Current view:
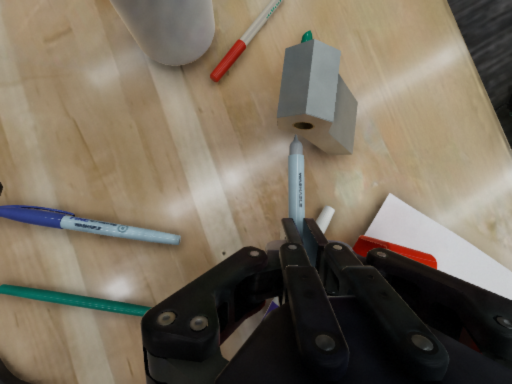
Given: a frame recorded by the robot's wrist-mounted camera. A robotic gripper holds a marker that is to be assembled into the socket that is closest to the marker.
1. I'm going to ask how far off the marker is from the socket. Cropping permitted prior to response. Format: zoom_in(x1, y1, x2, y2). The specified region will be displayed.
zoom_in(240, 90, 340, 190)
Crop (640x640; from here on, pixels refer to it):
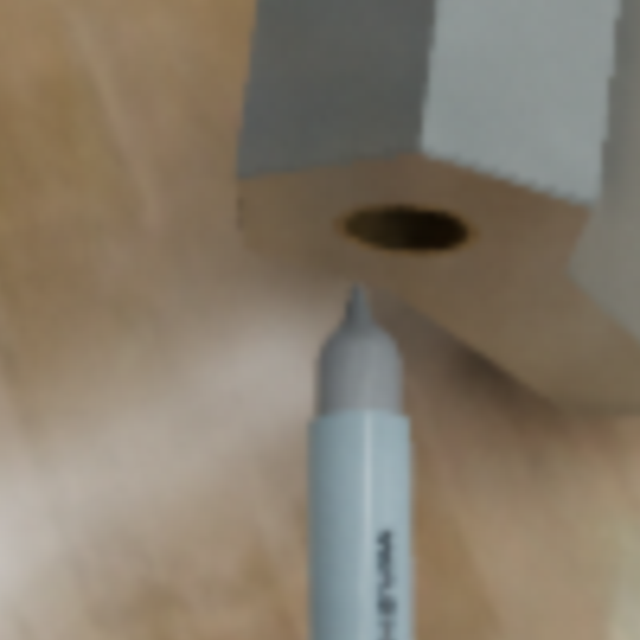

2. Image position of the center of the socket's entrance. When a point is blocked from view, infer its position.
(406, 230)

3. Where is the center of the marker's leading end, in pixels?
(357, 285)

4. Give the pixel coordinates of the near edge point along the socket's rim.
(410, 207)

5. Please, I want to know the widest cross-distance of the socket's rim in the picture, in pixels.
124 px

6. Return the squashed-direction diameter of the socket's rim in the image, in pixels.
44 px

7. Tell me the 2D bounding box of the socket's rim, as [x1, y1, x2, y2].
[345, 207, 468, 252]

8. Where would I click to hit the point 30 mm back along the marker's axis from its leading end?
(358, 570)

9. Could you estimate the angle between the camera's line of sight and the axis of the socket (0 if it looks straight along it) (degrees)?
70 degrees

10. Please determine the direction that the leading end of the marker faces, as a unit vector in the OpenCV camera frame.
[0.01, -0.99, 0.12]

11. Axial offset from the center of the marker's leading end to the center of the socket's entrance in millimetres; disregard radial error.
4 mm

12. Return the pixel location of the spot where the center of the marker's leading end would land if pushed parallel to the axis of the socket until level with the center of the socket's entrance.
(361, 248)

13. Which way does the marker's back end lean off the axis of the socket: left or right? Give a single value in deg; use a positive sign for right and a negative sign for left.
7

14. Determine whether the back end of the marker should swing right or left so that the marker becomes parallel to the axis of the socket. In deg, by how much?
left, 7 degrees

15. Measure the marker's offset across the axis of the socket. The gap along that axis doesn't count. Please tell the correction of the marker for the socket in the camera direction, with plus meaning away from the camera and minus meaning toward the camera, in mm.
-6 mm

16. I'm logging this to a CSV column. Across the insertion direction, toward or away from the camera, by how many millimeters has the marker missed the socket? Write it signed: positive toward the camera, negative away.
-6
